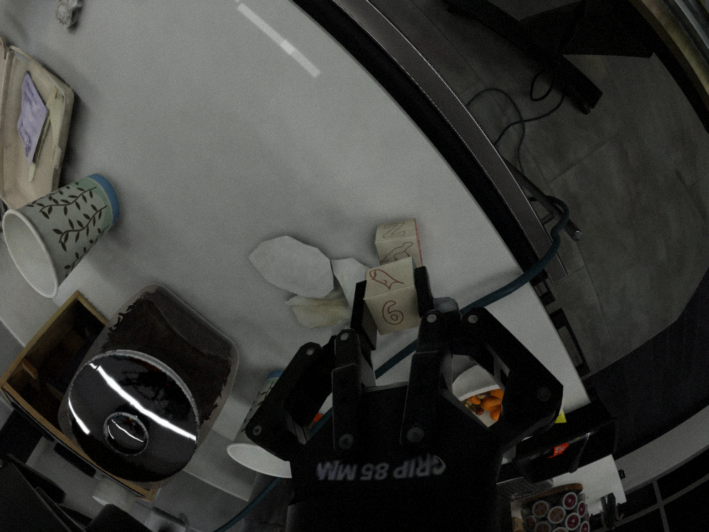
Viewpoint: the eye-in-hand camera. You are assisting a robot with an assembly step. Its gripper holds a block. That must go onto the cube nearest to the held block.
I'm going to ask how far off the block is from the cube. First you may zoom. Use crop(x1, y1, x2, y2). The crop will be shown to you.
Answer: crop(340, 180, 480, 320)
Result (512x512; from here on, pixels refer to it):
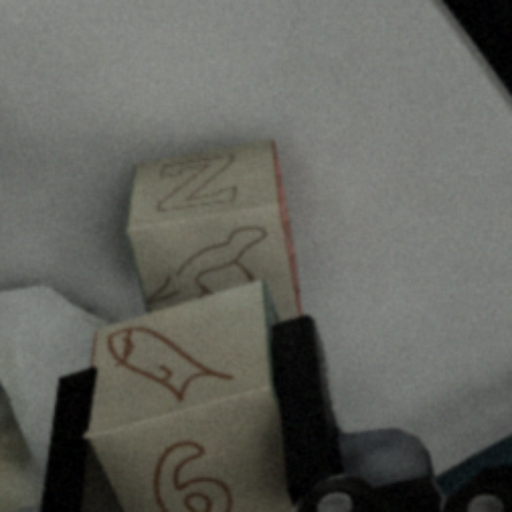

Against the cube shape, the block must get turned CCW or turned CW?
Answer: CW

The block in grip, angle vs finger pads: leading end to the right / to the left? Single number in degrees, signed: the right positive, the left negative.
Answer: 0

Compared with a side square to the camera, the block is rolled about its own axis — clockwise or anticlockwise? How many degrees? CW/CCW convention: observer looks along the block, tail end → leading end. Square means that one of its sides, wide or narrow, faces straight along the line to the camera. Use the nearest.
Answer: anticlockwise, 19°

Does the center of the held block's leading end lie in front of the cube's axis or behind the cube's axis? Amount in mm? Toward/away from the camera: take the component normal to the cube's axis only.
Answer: in front, 1.6 mm

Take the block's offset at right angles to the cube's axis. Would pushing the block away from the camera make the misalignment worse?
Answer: No
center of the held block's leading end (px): [207, 371]
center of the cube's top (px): [217, 282]
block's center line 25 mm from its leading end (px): [207, 465]
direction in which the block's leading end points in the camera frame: [0.11, -0.55, 0.83]
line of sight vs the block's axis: 36°
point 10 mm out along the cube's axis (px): [217, 310]
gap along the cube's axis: 31.4 mm
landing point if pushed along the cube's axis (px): [209, 275]
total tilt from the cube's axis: 1°
